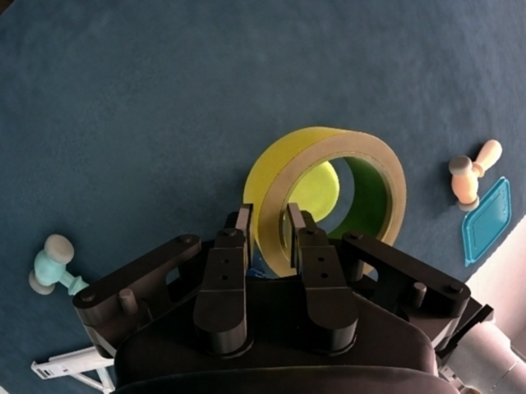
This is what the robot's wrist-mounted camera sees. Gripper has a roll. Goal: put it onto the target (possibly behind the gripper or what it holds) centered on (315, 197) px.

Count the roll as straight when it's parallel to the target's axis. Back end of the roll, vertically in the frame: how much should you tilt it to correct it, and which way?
2°, up
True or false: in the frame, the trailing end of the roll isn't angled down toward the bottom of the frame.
False
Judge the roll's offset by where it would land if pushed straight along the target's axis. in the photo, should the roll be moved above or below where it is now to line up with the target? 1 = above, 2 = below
2
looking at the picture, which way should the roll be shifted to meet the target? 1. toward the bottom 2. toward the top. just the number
1
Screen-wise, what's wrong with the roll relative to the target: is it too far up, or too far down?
It's too far up on the screen.
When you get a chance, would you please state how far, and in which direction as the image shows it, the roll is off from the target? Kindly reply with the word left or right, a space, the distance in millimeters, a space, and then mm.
left 4.3 mm
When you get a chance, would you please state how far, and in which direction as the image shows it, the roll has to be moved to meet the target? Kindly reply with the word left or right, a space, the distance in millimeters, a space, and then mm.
right 4.3 mm
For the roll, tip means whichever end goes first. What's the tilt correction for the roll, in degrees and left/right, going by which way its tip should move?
3° right
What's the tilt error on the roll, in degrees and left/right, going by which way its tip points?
3° left
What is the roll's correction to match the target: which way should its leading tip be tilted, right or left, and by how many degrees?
Right, 3 degrees
